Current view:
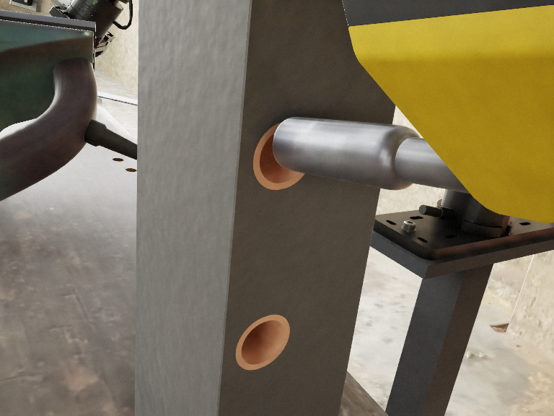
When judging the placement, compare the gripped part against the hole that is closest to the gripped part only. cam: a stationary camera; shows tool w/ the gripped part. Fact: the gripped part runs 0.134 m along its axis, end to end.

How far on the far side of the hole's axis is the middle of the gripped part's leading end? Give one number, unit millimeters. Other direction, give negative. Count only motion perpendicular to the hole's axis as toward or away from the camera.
-1.7
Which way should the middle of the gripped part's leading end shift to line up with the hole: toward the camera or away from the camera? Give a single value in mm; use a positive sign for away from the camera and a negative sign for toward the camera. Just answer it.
1.7
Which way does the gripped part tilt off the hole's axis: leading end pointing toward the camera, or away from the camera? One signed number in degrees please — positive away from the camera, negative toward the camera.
4
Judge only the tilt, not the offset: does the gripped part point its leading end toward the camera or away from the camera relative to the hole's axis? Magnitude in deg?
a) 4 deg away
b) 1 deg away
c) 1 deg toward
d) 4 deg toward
a
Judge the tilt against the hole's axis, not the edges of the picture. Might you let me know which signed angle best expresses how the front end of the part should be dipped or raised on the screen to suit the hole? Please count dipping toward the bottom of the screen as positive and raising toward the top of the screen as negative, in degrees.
-12°
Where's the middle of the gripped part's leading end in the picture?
x=291, y=143
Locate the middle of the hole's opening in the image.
x=284, y=155
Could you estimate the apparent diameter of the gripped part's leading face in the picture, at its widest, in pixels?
54 px
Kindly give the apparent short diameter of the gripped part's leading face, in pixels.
41 px
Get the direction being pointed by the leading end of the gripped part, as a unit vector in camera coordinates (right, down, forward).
[-0.61, -0.17, 0.77]
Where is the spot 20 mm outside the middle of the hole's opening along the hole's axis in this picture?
x=333, y=182
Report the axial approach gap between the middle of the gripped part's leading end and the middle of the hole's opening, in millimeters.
2.2 mm
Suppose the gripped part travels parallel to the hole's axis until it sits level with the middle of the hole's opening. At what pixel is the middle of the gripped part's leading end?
x=286, y=140
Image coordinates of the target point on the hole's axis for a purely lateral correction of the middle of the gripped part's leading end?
x=289, y=158
